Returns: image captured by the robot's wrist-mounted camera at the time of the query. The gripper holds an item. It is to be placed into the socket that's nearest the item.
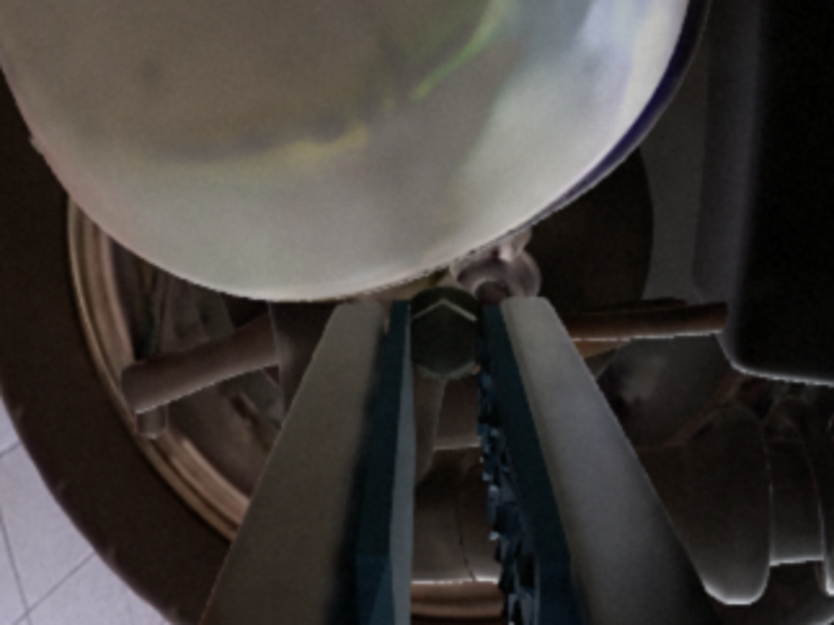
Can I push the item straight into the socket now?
No. Tilt the item's back end 10 deg left and 2 deg down in the image, pivoting on its leading end. Move the item 3.5 mm right and 3.2 mm down in the image. Then guide it straight in.
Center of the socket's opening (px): (489, 296)
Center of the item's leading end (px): (450, 297)
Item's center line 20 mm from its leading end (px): (447, 315)
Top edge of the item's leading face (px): (450, 279)
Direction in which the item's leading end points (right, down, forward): [0.07, -0.33, 0.94]

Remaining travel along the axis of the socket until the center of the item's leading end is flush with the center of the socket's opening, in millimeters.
Hard to tell when looking along the axis: about 13 to 29 mm. A look from the side would settle it.
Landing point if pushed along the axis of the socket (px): (472, 279)
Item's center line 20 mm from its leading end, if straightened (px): (422, 320)
